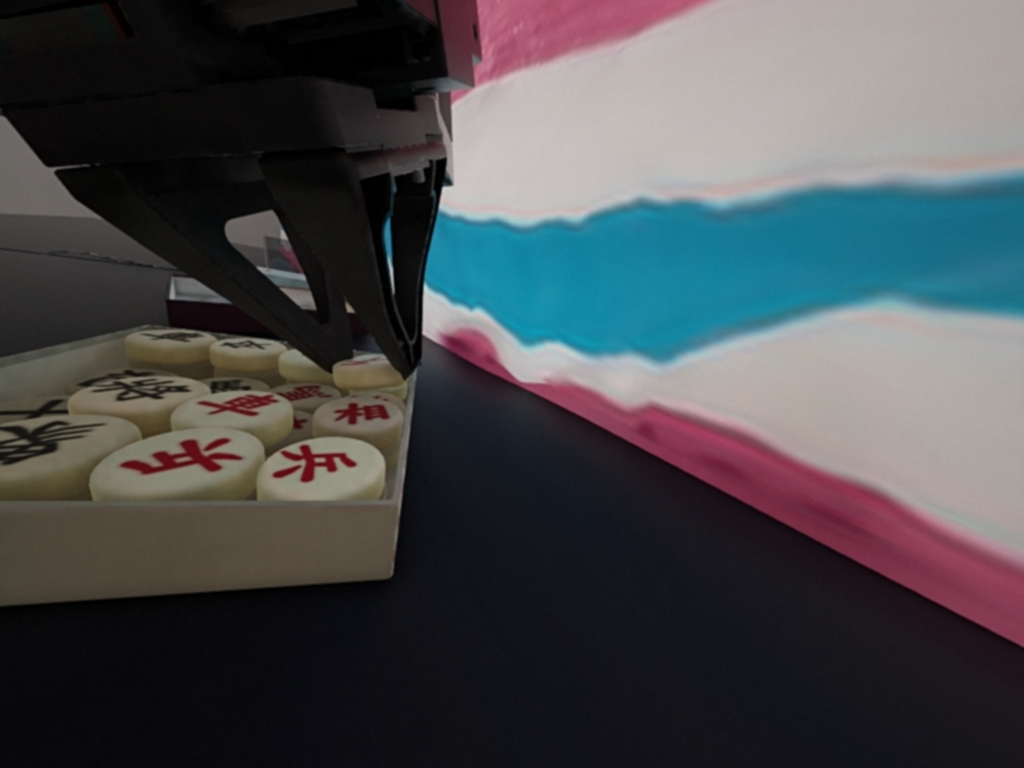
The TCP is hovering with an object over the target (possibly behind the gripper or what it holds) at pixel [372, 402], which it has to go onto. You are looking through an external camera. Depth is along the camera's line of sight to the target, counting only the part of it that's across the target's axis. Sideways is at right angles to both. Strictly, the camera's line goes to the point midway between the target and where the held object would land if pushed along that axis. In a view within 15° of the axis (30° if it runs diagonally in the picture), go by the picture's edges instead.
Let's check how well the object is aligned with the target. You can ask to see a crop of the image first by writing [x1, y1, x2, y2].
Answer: [320, 310, 440, 430]
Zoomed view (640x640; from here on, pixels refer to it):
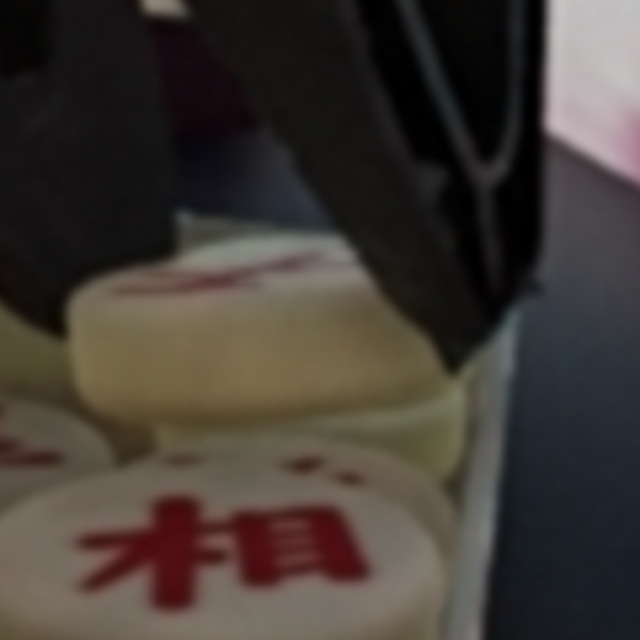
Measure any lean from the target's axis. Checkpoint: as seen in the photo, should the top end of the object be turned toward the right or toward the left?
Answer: right
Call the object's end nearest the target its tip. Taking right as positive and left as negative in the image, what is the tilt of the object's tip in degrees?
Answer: 9°
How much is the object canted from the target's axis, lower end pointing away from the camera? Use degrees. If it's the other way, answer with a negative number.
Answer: -9
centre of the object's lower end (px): (279, 390)
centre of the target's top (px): (280, 493)
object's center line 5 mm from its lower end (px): (271, 326)
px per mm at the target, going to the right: 14.0
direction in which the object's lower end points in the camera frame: [0.01, 0.97, 0.22]
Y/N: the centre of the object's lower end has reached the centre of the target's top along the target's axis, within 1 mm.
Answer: no
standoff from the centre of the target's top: 8.7 mm
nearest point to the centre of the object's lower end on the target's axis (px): (287, 389)
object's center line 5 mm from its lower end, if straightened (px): (283, 328)
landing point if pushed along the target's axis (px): (272, 494)
